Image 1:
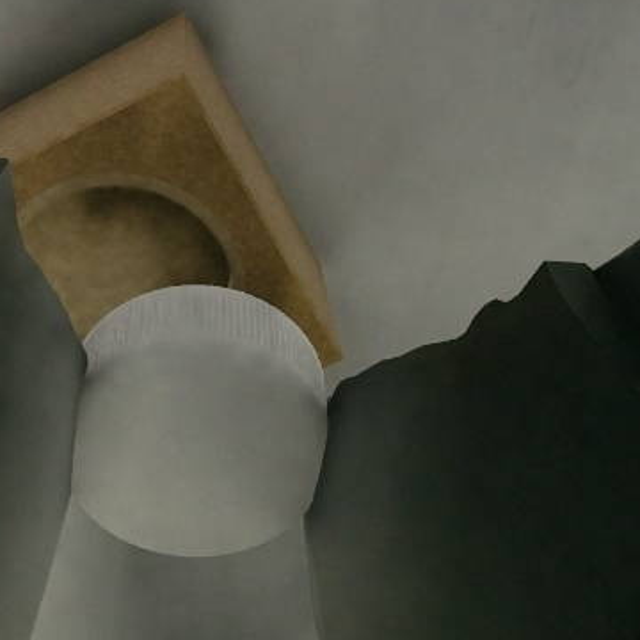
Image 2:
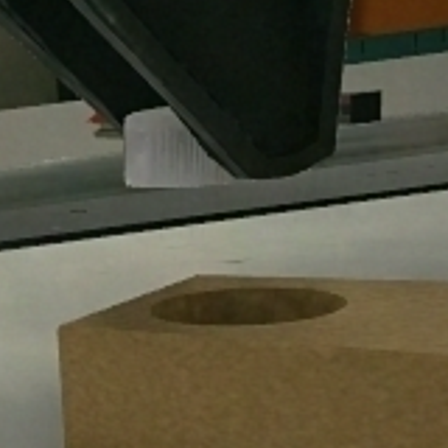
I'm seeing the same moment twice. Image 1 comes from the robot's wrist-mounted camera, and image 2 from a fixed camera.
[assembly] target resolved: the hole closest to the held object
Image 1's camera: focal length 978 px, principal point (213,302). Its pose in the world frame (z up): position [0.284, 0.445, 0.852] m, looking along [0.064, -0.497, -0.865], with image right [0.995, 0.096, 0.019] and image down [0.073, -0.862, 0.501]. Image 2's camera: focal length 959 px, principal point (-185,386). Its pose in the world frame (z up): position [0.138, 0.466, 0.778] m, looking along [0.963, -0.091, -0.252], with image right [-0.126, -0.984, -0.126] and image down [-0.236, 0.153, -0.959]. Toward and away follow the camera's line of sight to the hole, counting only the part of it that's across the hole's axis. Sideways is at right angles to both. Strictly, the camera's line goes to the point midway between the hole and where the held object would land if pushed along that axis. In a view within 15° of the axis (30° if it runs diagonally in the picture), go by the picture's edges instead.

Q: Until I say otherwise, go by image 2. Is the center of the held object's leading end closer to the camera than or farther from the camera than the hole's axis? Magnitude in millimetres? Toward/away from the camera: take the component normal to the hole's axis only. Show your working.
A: Image 2: leading end at (215,175), hole at (244,305)
Image 1: leading end at (197,395), hole at (118,291)
Let g be the gap along the axis, d the offset away from image 2's camera, and s the offset to the right in image 2
s ≈ -4.0 mm
In image 2 it looks 21.5 mm out along the axis: 0.98 g + 0.21 d = 21.5
In image 1 it looks 10.1 mm across the axis (right is positive): 0.9 d - 0.44 s = 10.1
Solving: g = 20.0 mm, d = 9.3 mm
Answer: 9.3 mm farther
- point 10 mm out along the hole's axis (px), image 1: (113,332)
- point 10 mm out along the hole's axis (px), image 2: (243,242)
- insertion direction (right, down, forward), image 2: [0.13, 0.96, 0.25]
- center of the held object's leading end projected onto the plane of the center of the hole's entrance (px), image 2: (217,295)
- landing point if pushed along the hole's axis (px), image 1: (196,304)
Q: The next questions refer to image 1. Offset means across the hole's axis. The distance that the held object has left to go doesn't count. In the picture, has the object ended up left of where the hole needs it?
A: No
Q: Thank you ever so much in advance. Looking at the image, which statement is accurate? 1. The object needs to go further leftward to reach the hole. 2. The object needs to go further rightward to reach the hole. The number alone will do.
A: 1
